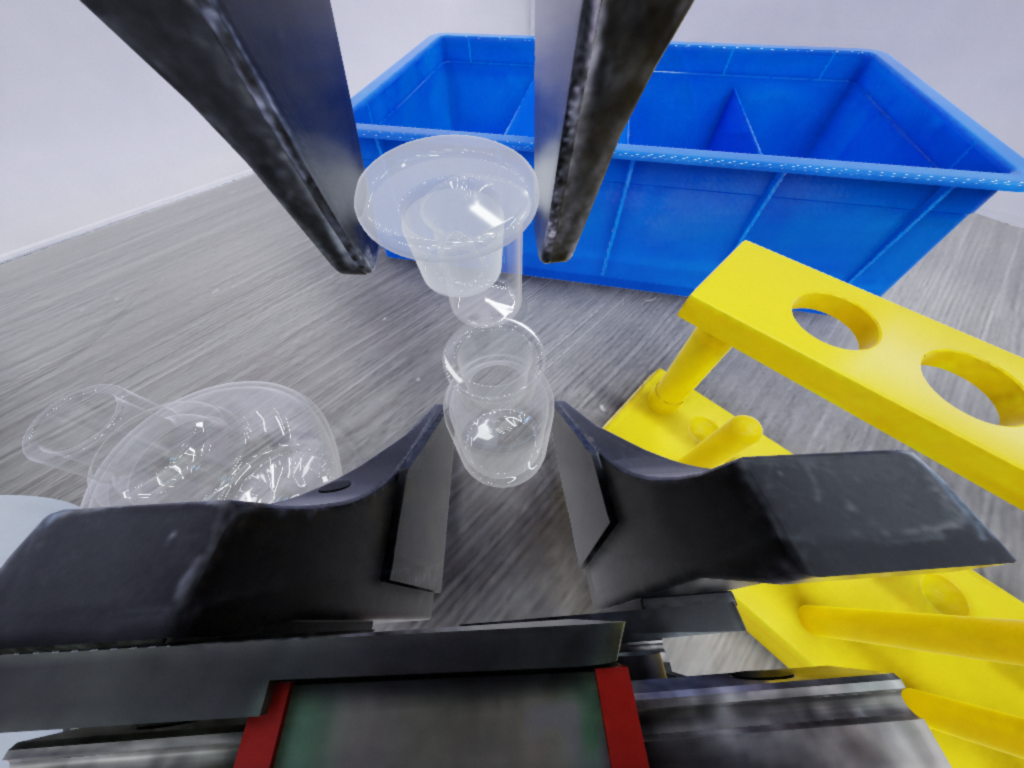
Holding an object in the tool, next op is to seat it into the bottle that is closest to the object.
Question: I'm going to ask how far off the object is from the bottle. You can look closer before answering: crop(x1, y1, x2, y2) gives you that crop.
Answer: crop(310, 150, 660, 500)
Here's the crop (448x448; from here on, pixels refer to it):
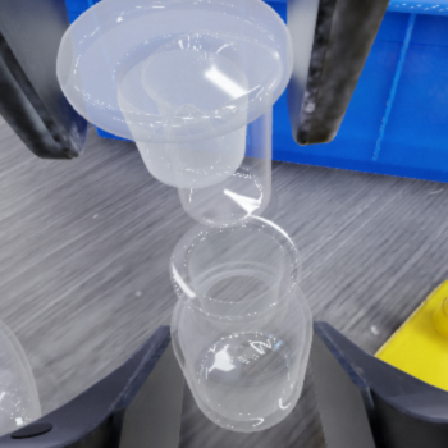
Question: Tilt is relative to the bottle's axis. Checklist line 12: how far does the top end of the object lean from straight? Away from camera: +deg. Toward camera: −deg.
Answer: -5°
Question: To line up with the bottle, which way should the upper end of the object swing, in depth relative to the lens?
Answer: Away from the lens
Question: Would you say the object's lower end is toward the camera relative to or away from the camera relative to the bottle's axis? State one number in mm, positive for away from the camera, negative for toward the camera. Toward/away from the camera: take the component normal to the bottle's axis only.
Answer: 10.6
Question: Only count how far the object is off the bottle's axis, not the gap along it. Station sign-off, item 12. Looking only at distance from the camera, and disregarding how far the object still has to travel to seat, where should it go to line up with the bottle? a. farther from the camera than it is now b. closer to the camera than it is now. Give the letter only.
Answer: b
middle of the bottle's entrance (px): [235, 260]
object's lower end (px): [194, 149]
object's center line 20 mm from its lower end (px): [177, 56]
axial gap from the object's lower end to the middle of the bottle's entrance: 25.7 mm
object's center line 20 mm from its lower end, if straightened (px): [176, 50]
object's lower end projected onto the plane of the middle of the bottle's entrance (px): [208, 232]
